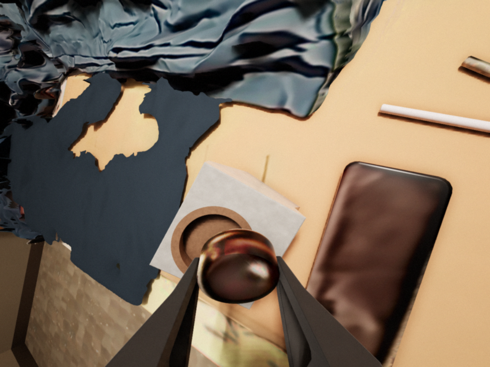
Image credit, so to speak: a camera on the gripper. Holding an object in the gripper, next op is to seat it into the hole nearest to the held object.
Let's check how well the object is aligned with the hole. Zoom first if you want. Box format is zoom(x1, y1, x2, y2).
zoom(130, 130, 350, 350)
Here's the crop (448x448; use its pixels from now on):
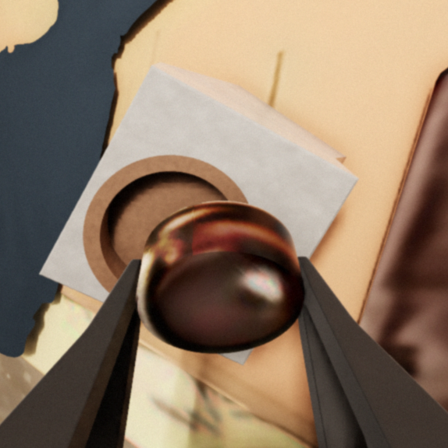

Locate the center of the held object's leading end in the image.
x=219, y=255

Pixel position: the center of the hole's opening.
x=170, y=237

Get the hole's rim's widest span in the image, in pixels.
139

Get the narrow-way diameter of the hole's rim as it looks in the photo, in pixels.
128

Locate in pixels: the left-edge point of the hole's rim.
x=99, y=235

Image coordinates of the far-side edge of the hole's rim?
x=167, y=300

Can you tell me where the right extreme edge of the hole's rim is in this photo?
x=238, y=239

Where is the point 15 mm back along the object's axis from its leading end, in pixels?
x=220, y=293

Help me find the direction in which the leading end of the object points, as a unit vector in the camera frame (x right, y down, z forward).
[-0.05, -0.50, 0.87]

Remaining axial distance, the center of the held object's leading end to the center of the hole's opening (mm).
16.3 mm

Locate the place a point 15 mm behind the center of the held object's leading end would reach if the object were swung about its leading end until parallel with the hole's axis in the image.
x=221, y=280

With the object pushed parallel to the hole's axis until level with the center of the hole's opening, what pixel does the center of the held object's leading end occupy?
x=218, y=234

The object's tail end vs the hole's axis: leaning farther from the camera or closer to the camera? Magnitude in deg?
21° farther

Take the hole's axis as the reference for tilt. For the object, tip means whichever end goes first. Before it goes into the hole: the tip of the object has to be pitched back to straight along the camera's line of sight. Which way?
Away from the lens

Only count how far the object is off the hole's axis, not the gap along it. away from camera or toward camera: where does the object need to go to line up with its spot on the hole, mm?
away from camera, 1.9 mm

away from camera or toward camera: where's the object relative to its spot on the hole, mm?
toward camera, 1.9 mm
